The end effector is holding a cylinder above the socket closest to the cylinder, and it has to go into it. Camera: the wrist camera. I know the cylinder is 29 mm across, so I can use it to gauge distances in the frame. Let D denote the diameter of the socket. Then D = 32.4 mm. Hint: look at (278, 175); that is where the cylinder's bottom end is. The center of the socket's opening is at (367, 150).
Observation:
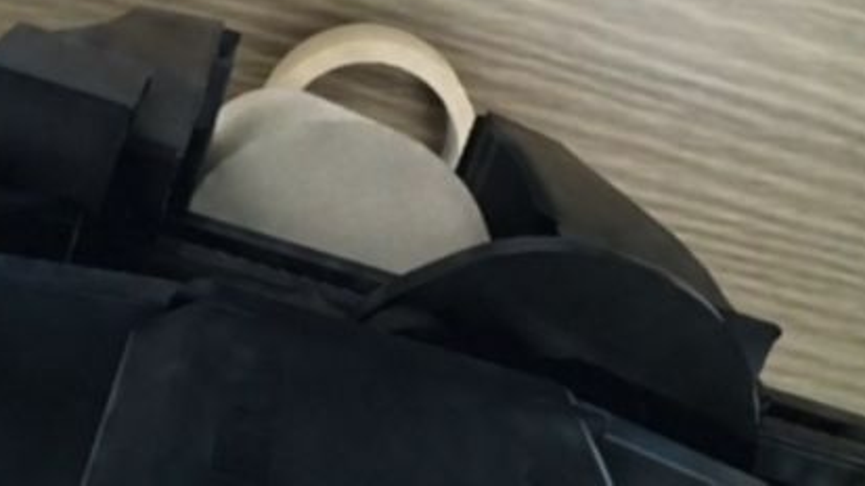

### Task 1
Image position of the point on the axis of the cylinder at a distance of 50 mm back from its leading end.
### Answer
(299, 218)
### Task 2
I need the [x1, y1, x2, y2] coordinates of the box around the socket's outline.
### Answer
[276, 63, 457, 235]
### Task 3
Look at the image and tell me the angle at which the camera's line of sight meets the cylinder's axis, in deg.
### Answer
6.7 deg
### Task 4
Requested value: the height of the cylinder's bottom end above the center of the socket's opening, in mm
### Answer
17 mm
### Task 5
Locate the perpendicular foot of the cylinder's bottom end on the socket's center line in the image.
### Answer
(373, 183)
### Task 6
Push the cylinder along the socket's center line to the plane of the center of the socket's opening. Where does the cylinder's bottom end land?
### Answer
(279, 143)
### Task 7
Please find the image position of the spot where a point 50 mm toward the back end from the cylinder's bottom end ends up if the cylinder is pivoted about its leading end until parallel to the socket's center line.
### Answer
(271, 313)
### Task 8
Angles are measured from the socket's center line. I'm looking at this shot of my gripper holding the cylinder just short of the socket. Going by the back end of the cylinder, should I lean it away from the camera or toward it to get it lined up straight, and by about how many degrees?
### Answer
Away from the camera, 13.3°
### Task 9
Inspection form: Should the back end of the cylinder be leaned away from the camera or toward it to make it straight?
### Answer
The back end should be leaned 13.3° away from the camera.
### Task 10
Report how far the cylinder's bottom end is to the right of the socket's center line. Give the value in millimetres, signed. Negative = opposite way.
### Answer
-16
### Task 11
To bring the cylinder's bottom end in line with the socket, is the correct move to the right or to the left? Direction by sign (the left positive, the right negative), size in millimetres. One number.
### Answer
-16
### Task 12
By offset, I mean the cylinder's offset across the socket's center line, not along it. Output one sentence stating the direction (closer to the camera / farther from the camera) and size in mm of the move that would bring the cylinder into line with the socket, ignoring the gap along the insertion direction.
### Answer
Move it 3 mm farther from the camera.
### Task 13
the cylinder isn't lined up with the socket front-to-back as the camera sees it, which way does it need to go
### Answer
back, away from the camera
